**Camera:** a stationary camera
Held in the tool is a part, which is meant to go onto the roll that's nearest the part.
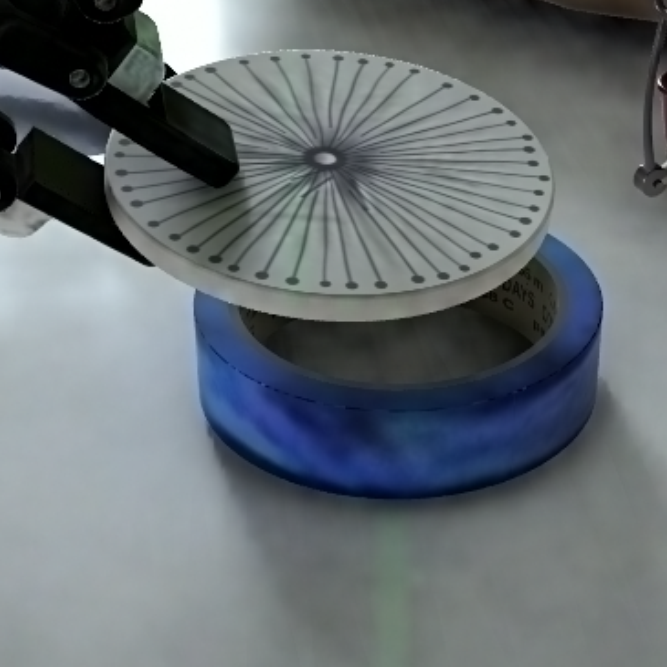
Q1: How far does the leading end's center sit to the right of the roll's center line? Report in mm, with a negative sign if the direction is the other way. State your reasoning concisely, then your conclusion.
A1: Leading end at (328, 189), roll at (397, 294)
Gap along the axis ≈ 25.0 mm
Pushed straight on, it lands at (330, 281)
Its miss has a component of 67.4 px to the left
Scale that way ≈ 4.2 px/mm
Offset = 67.4 / 4.2 = 16.0 mm
So: -16.0
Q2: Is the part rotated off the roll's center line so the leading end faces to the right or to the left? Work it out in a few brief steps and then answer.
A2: Leading end at (328, 189)
10 mm back along its center line: (331, 152)
If it were straight, that would be at (328, 150)
The difference has a component of 3.5 px to the right
At about 4.37 px/mm, that's 3.5 / 4.37 = 0.8 mm
Its upper end leans asin(0.8 / 10) = 5° that way, so its leading end points to the left
So: Left
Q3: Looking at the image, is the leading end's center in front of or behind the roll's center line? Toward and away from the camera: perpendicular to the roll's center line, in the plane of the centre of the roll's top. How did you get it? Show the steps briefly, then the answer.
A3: Leading end at (328, 189), roll at (397, 294)
Gap along the axis ≈ 25.0 mm
Pushed straight on, it lands at (330, 281)
Its miss has a component of 12.7 px away from the viewer
Scale that way ≈ 2.19 px/mm
Offset = 12.7 / 2.19 = 5.8 mm
So: Behind
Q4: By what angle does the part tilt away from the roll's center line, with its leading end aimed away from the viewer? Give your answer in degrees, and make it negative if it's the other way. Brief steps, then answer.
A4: Leading end at (328, 189)
10 mm back along its center line: (331, 152)
If it were straight, that would be at (328, 150)
The difference has a component of 1.8 px toward the viewer
At about 2.01 px/mm, that's 1.8 / 2.01 = 0.9 mm
Its upper end leans asin(0.9 / 10) = 5° that way, so its leading end points away from the viewer
So: +5
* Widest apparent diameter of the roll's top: 411 px
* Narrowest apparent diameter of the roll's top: 212 px
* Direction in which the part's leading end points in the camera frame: [-0.07, 0.78, 0.62]
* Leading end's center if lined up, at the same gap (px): (398, 201)
